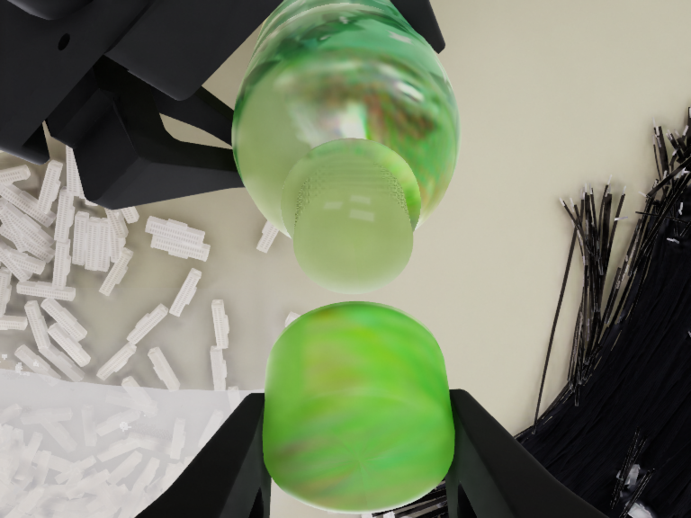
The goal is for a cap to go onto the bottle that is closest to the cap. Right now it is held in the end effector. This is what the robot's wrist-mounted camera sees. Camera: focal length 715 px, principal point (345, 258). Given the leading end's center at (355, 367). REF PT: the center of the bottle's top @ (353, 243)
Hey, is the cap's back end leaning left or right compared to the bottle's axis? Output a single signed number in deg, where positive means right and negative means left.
0
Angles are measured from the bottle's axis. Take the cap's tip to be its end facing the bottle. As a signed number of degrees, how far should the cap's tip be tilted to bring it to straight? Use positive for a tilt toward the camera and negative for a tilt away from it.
-7°
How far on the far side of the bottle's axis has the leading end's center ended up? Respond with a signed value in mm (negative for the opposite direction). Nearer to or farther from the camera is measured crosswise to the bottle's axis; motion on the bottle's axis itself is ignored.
8.0
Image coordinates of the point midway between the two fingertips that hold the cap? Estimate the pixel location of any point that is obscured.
(356, 419)
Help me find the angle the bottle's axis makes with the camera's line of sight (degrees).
28°
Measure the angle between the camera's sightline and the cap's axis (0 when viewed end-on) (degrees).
45°
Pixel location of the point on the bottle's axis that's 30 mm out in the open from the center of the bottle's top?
(357, 329)
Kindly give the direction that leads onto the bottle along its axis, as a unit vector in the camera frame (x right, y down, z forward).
[-0.01, -0.49, 0.87]
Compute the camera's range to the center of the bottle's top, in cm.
14.4 cm
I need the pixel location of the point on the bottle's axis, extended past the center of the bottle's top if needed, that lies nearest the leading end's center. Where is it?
(357, 328)
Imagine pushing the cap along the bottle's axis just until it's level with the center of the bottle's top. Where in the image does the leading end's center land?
(352, 277)
